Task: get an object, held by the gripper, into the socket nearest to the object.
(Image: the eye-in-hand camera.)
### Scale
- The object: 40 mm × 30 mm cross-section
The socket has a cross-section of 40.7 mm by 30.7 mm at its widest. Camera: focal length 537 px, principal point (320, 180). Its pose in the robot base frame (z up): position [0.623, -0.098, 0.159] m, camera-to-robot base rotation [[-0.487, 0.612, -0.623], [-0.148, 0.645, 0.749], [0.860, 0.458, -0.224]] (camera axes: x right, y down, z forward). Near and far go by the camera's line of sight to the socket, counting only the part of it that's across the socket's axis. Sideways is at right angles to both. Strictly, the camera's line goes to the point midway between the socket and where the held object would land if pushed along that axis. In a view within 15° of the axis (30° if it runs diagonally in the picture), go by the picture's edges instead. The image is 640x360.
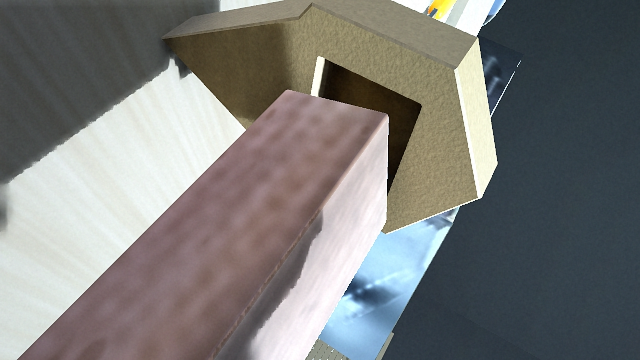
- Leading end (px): (339, 157)
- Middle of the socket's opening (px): (353, 135)
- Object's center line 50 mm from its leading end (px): (240, 288)
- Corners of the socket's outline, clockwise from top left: (317, 55), (422, 104), (384, 204), (299, 159)
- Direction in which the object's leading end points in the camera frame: [0.47, -0.62, 0.63]
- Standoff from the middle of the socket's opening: 5.9 mm
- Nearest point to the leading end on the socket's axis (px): (344, 147)
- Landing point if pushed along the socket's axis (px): (348, 145)
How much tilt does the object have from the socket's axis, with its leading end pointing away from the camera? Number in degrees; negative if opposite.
+1
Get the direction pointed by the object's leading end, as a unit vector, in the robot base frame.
[-1.00, 0.00, -0.02]
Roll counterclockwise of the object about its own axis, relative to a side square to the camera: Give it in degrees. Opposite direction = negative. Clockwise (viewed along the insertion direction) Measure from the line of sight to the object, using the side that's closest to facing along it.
+30
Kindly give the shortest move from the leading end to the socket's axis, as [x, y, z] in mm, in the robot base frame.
[0.0, -4.6, 0.5]
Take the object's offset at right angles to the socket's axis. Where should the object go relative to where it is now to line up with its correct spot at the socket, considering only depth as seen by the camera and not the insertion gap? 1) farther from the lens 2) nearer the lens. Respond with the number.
2
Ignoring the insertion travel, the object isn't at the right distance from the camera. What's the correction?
Bring it closer to the camera.
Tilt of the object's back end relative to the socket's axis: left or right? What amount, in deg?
Right, 1°
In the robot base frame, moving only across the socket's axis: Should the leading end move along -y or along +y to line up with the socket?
-y
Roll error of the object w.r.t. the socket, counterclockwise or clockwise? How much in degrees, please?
Counterclockwise, 14°
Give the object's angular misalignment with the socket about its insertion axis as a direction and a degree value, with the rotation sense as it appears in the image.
anticlockwise 14 deg
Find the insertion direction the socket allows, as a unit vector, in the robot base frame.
[-1.00, 0.00, 0.00]
